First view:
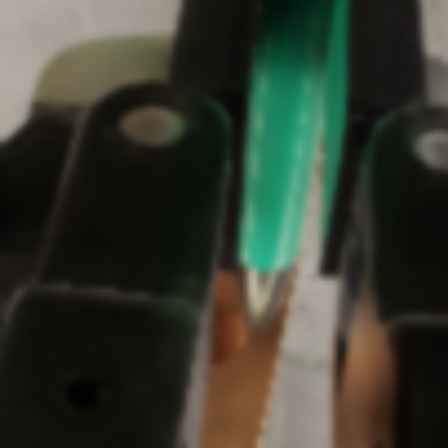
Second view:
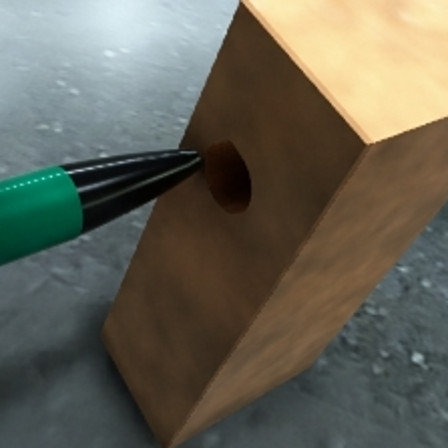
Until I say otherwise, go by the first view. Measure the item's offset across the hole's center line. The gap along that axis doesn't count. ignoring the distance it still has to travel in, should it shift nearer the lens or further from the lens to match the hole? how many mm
nearer the lens, 3 mm
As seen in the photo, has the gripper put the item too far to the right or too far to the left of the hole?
It has put it too far to the right.
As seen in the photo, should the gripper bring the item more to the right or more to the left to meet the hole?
It should bring it more to the left.
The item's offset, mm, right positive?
6 mm
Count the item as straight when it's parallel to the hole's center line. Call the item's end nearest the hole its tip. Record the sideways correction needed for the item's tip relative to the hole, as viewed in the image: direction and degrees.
Left, 2°
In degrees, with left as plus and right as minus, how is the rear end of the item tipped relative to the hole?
+2°
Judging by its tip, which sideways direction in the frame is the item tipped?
Right
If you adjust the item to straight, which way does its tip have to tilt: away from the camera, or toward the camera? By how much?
Toward the camera, 2 degrees
